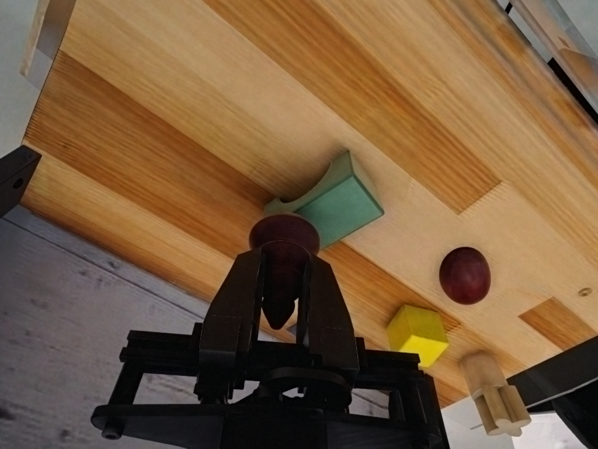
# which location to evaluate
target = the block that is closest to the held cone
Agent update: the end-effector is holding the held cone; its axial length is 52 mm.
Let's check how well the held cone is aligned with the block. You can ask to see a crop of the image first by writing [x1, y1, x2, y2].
[90, 40, 460, 410]
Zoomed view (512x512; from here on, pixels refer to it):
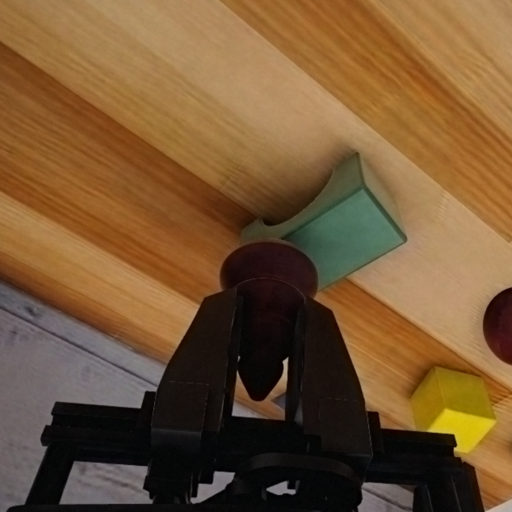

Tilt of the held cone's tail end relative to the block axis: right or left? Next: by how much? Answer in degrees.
1° left

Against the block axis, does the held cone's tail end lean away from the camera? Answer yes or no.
Yes

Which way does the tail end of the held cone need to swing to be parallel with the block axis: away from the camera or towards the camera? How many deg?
7° towards

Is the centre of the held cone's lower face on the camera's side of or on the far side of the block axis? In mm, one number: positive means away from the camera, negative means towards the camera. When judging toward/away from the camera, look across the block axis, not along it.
-3.0

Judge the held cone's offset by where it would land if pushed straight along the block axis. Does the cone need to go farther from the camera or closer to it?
Farther from the camera, by 3.0 mm.
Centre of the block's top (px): [318, 256]
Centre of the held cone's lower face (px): [270, 268]
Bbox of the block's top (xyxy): [232, 184, 409, 315]
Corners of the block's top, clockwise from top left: [232, 269], [364, 184], [409, 242], [280, 315]
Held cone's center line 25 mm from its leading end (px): [265, 323]
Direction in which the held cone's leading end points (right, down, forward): [0.04, -0.68, 0.73]
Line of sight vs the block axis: 36°
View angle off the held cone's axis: 44°
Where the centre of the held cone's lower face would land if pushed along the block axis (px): [272, 248]
